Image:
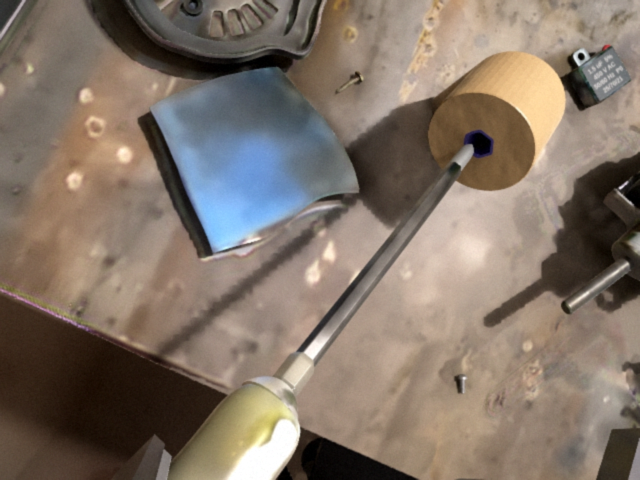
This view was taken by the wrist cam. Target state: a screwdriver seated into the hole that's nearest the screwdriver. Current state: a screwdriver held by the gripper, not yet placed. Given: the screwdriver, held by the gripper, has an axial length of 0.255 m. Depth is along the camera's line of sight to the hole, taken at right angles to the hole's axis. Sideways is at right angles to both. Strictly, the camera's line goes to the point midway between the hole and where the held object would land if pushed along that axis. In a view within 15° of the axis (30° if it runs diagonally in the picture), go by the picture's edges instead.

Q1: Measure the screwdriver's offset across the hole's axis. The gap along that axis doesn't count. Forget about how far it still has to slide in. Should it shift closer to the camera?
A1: Yes
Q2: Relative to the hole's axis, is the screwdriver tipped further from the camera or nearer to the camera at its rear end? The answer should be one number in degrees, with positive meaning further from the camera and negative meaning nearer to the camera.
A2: -0.7
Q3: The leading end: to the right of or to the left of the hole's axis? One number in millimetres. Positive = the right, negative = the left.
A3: -2.2
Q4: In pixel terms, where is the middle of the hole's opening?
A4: (478, 144)
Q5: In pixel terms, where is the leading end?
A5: (471, 145)
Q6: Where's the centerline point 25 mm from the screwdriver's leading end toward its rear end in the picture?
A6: (449, 173)
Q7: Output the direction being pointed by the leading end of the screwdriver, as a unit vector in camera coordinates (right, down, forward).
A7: [0.54, -0.58, 0.61]
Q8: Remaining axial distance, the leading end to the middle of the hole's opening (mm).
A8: 0.1 mm
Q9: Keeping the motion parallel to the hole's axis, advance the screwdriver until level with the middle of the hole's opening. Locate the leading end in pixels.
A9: (471, 145)
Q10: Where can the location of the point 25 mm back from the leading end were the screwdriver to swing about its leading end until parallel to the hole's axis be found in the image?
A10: (448, 174)
